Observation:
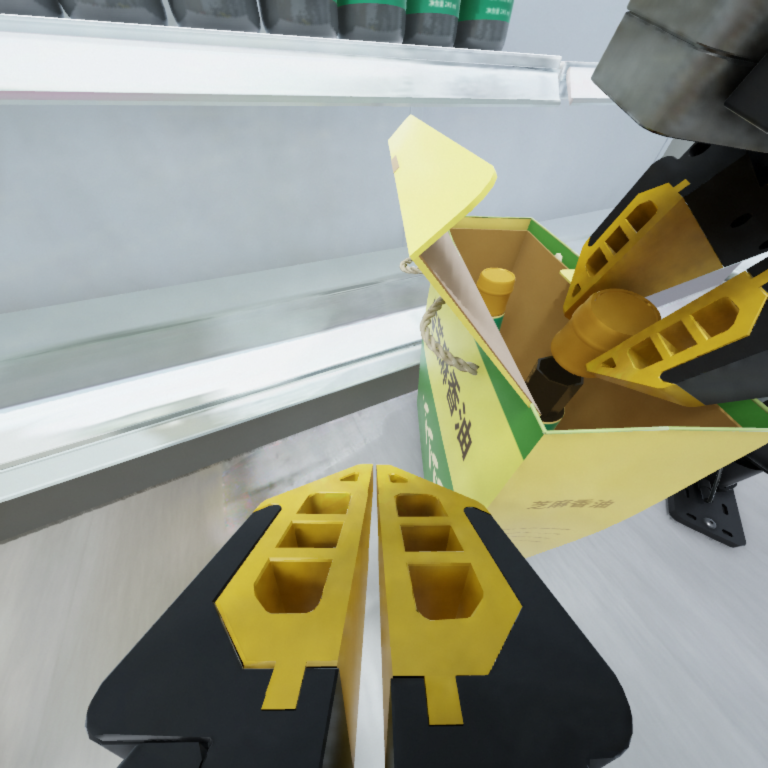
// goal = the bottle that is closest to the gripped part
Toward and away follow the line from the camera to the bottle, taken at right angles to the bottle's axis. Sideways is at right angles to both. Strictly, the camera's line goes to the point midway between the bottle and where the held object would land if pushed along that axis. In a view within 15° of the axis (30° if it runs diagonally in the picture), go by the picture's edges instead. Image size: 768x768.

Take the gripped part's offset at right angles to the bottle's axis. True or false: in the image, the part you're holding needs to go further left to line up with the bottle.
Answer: True
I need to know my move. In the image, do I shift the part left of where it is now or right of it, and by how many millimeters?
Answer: Left of it, 3.7 mm
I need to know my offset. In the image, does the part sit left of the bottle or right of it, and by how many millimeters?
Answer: Right of it, 3.7 mm
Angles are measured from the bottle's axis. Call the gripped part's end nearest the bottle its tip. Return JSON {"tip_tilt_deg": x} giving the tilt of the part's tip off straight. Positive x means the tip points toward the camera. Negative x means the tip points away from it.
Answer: {"tip_tilt_deg": -12}
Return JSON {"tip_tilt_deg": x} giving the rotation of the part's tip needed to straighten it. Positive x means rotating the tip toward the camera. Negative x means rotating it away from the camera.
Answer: {"tip_tilt_deg": 12}
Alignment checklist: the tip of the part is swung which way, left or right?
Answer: left
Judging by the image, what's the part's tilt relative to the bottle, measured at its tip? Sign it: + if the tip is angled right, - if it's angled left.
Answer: -8°
